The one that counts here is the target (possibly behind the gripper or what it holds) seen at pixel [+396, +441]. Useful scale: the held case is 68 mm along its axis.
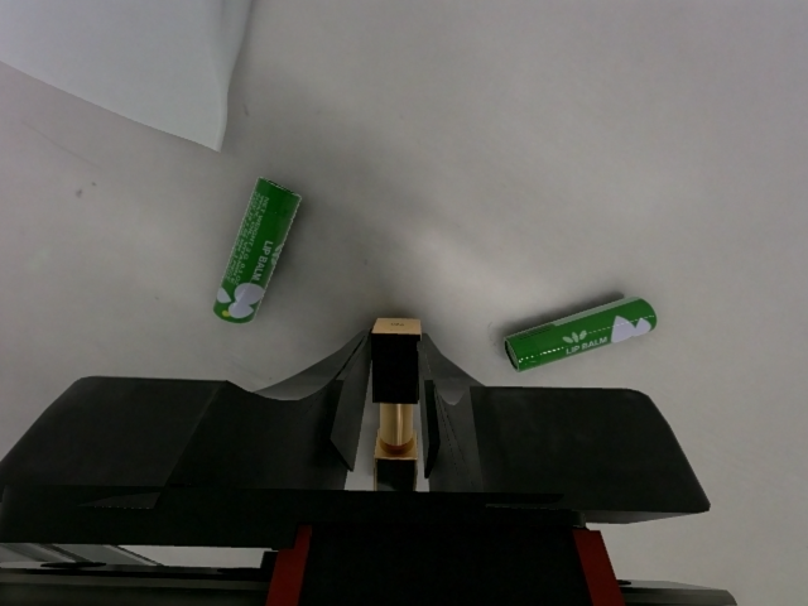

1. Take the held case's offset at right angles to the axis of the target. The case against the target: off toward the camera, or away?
toward the camera
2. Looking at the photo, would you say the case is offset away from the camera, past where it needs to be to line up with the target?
No
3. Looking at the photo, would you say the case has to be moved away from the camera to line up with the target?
Yes
